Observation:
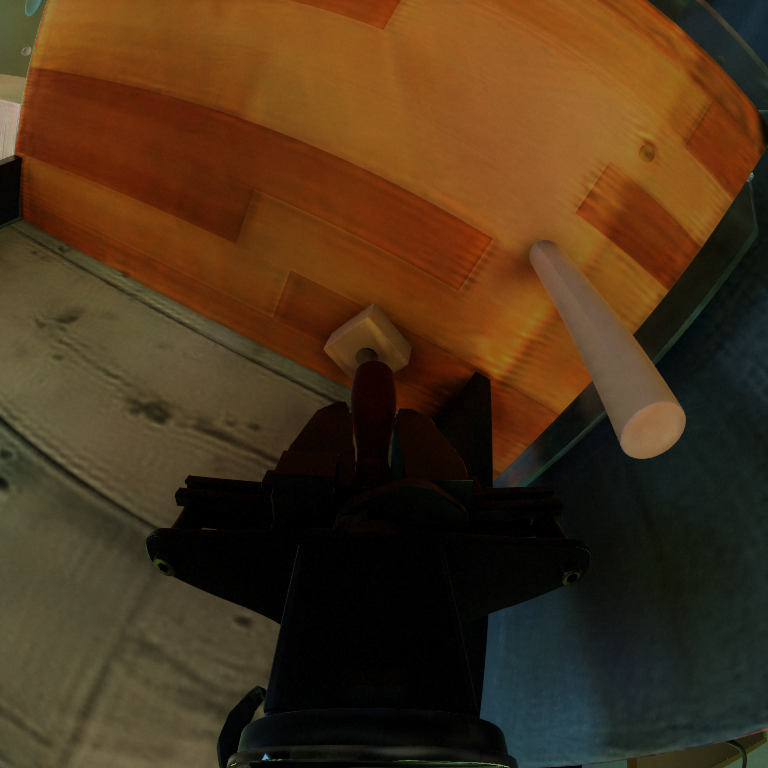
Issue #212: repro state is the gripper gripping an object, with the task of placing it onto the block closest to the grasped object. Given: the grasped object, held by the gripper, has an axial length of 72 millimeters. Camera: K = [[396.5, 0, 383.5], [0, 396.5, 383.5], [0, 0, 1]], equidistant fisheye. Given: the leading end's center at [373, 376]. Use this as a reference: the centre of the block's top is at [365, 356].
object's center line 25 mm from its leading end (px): [373, 414]
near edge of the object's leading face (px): [379, 360]
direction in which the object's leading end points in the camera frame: [-0.01, -0.59, 0.81]
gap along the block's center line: 16 mm
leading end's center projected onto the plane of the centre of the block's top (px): [380, 357]
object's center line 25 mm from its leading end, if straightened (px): [362, 413]
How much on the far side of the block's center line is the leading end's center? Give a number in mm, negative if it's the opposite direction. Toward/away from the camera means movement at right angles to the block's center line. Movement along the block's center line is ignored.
-2
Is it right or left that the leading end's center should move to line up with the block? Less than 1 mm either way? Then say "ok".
left
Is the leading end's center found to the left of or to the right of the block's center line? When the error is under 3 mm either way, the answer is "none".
right
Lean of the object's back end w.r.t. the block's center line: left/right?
right
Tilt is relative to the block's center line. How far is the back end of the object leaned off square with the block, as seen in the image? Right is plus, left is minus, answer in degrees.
9°
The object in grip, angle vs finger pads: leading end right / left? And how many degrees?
0°
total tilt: 9°
